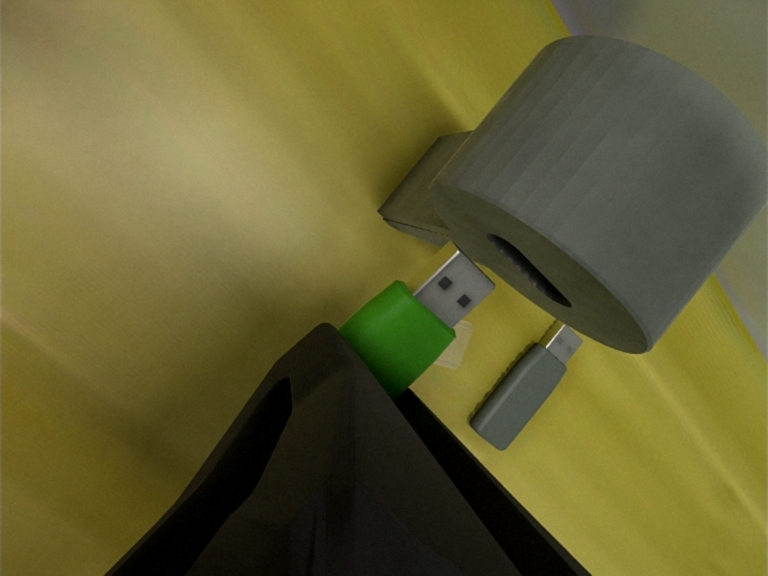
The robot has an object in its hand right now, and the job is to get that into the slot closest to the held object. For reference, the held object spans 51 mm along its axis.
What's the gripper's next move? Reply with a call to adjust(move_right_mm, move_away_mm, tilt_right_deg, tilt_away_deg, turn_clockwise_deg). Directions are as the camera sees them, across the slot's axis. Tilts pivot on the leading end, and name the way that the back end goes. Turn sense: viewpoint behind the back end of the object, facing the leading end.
adjust(8.4, 0.4, 8, -11, 0)
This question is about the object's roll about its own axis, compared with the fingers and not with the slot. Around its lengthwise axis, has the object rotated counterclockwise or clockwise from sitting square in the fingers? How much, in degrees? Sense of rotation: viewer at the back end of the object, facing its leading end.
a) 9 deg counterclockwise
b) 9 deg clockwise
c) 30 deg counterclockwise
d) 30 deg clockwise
b
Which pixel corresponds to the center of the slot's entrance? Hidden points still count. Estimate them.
(529, 271)
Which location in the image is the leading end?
(474, 263)
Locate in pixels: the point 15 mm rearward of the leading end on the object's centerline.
(414, 319)
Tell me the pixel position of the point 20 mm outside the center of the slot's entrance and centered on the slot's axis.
(458, 357)
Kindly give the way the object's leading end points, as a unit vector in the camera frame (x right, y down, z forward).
[0.71, -0.68, -0.17]
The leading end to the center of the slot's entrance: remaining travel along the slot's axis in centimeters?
0.51 cm
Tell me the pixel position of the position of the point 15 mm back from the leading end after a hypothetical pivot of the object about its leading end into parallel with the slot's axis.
(421, 327)
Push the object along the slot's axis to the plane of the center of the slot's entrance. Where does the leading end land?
(492, 241)
